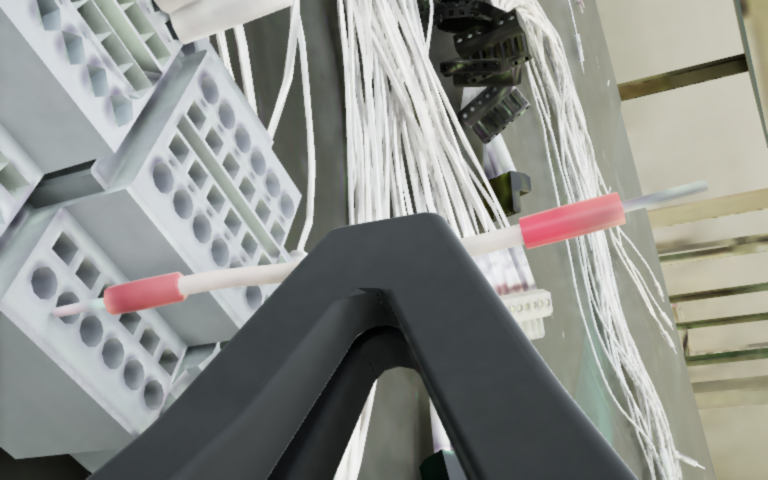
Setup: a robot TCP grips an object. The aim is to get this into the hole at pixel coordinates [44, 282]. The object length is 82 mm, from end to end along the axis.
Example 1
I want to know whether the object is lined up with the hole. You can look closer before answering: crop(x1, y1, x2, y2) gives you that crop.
crop(0, 160, 280, 440)
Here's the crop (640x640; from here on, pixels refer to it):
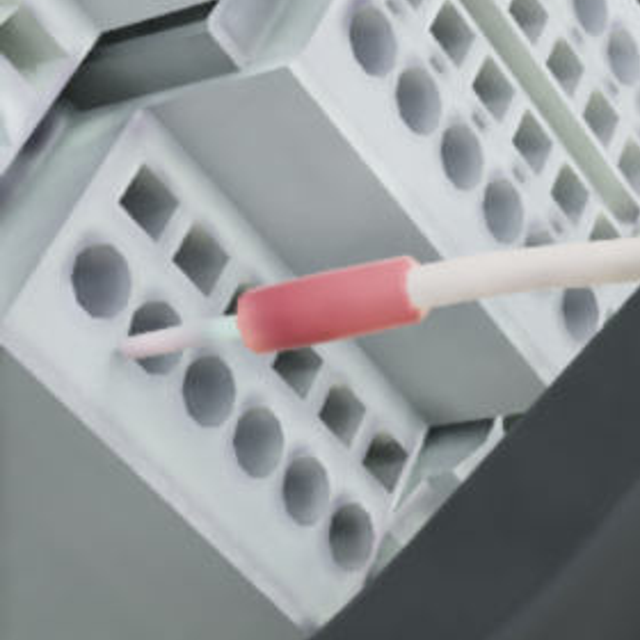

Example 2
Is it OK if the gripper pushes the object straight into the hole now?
Not yet. Swing the object's tail end 11 deg to the near side, pivoting on its leading end. Move the object 4.2 mm toward the top of the picture. Then push it straight in.

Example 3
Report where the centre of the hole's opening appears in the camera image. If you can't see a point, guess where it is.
(101, 280)

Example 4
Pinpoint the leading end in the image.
(126, 349)

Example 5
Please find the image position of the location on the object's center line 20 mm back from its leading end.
(444, 285)

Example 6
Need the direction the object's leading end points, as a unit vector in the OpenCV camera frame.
[-0.96, 0.19, 0.21]

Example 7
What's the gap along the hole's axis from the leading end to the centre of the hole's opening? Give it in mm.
1.0 mm
